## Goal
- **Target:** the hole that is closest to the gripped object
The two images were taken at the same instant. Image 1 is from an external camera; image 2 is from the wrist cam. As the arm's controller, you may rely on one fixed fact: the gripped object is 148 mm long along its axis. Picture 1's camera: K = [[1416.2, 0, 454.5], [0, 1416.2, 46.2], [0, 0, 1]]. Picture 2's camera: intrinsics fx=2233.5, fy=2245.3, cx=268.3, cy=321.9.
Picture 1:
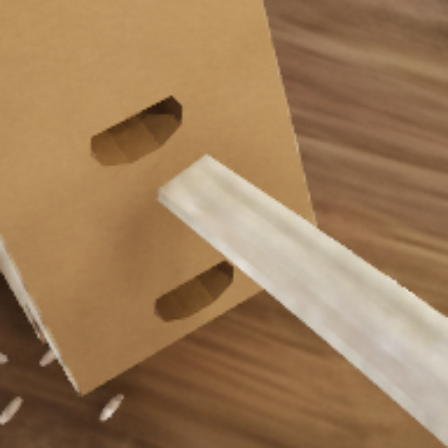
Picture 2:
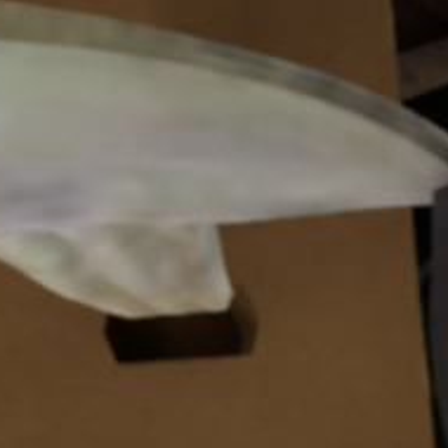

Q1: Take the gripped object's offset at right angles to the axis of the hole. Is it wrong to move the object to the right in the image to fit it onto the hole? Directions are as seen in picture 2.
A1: No
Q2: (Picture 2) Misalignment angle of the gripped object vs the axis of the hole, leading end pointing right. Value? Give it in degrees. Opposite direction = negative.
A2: 10
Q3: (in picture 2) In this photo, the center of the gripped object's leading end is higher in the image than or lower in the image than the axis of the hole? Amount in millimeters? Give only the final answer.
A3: lower, 0.5 mm
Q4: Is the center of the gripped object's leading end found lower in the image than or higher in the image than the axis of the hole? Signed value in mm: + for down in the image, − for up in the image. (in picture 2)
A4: 0.5
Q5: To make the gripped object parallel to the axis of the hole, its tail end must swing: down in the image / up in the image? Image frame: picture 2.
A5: up
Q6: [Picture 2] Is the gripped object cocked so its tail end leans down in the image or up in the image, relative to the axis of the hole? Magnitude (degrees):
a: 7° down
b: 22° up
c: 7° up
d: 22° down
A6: a
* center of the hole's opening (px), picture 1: (138, 136)
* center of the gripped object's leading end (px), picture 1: (185, 179)
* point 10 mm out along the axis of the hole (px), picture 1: (168, 177)
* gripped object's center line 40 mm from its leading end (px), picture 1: (369, 317)
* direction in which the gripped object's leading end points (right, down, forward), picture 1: [-0.70, -0.38, 0.61]
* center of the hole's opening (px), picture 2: (181, 313)
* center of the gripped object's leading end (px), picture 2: (178, 296)
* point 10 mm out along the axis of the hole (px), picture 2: (193, 295)
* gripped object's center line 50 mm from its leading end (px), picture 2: (129, 261)
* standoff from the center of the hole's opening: 12.3 mm
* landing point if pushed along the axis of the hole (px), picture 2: (164, 317)
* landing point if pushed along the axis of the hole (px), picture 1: (148, 129)
